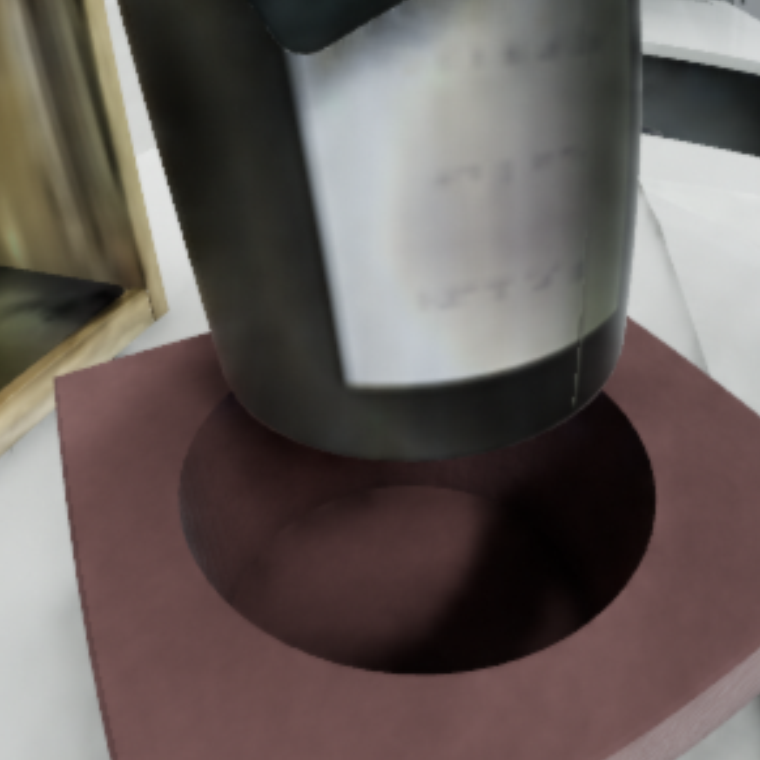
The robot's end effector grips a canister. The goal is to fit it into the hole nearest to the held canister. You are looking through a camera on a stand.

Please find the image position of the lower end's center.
(420, 330)
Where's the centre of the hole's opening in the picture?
(419, 457)
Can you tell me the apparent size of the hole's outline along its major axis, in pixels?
477 px
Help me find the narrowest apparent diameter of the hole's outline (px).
344 px
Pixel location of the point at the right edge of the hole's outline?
(650, 460)
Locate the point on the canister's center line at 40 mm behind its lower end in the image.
(393, 73)
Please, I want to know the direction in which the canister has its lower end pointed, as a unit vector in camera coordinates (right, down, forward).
[0.18, 0.80, 0.58]
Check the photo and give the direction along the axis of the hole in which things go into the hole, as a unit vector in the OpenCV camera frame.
[0.11, 0.80, 0.59]
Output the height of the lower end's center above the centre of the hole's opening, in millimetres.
5.7 mm
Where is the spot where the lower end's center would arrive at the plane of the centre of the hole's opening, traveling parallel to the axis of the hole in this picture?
(420, 360)
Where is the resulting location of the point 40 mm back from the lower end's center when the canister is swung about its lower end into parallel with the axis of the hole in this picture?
(415, 72)
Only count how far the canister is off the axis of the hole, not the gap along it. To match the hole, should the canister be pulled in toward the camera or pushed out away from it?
Pulled in
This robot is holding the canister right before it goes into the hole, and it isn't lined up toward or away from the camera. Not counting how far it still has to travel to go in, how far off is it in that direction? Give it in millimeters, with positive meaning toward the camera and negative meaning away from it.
-22.7 mm
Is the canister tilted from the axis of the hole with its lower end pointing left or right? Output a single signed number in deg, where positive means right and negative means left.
+4
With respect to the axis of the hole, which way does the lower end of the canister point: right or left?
Right
